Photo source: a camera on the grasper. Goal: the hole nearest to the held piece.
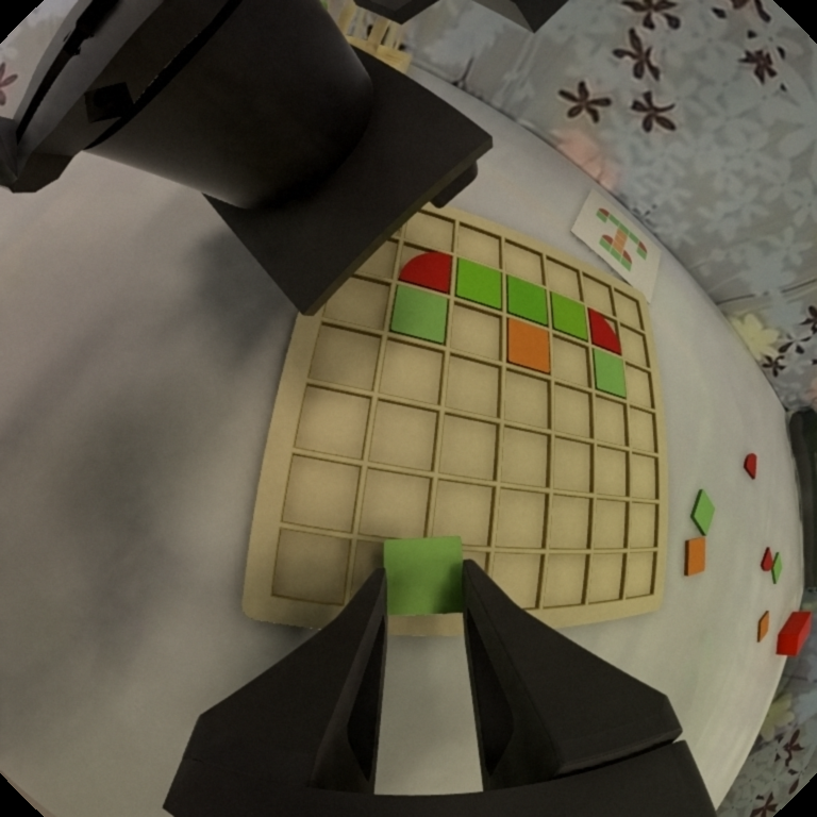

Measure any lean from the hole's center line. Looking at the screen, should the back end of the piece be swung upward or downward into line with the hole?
downward
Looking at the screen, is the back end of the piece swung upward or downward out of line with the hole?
upward
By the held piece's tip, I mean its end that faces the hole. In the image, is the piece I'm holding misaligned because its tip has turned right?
Yes
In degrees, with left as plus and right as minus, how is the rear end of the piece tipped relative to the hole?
+22°
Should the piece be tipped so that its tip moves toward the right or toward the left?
Its tip should move toward the left.
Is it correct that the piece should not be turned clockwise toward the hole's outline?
No
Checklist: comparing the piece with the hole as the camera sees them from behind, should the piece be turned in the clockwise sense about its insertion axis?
Yes
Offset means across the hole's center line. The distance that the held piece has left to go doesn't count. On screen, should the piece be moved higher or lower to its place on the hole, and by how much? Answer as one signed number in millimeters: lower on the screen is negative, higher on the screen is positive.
-4 mm
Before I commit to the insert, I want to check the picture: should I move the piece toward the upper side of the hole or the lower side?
Move it toward the lower side in the picture.
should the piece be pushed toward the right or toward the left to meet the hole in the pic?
toward the left
